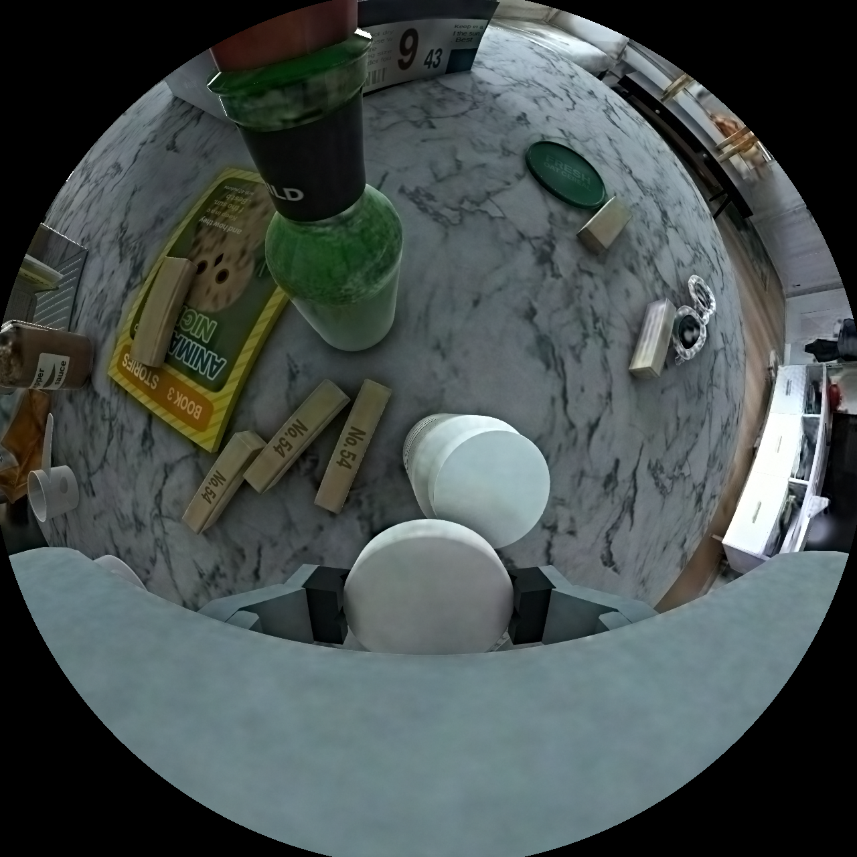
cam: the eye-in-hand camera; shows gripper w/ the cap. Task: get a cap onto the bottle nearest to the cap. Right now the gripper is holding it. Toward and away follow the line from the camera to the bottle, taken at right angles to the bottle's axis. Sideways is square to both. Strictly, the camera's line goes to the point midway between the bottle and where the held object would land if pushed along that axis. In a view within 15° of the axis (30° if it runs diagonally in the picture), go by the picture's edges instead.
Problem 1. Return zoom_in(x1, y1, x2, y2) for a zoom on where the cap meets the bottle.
zoom_in(250, 290, 710, 750)
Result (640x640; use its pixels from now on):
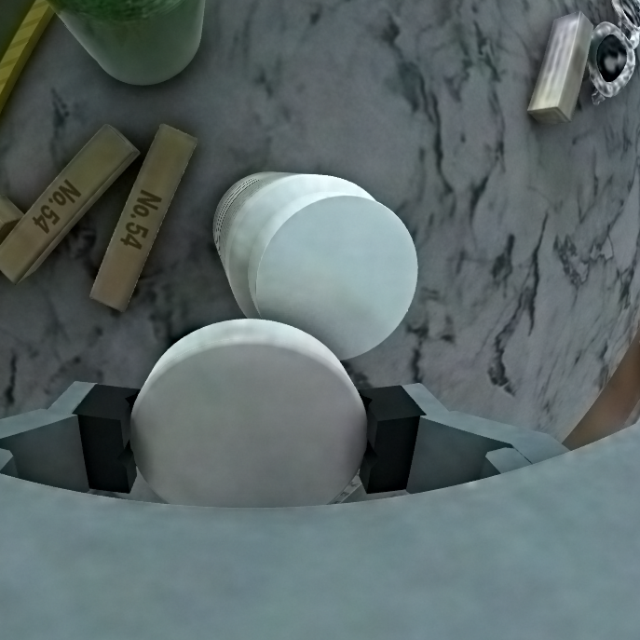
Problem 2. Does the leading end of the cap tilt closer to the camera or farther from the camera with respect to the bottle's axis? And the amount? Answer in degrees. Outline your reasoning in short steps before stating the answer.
Leading end at (248, 418)
10 mm back along its center line: (248, 441)
If it were straight, that would be at (255, 444)
The difference has a component of 5.6 px closer to the camera
At about 3.96 px/mm, that's 5.6 / 3.96 = 1.4 mm
Its tail end leans asin(1.4 / 10) = 8° that way, so its leading end points farther from the camera
=> Farther, 8°
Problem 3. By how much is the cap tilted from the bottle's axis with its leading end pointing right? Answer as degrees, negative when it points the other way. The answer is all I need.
5
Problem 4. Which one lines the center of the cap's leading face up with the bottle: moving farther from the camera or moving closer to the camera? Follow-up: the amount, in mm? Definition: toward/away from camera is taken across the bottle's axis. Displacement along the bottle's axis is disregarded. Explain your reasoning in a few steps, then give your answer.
Leading end at (248, 418), bottle at (342, 282)
Gap along the axis ≈ 10.2 mm
Pushed straight on, it lands at (242, 395)
Its miss has a component of 45.2 px farther from the camera
Scale that way ≈ 3.73 px/mm
Offset = 45.2 / 3.73 = 12.1 mm
=> Closer, 12.1 mm
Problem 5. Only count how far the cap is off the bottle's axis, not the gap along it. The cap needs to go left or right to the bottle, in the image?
Right
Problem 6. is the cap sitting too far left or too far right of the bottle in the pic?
too far left
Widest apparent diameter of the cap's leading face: 211 px
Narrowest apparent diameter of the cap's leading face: 177 px
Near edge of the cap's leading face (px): (192, 331)
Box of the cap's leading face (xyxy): [143, 318, 354, 496]
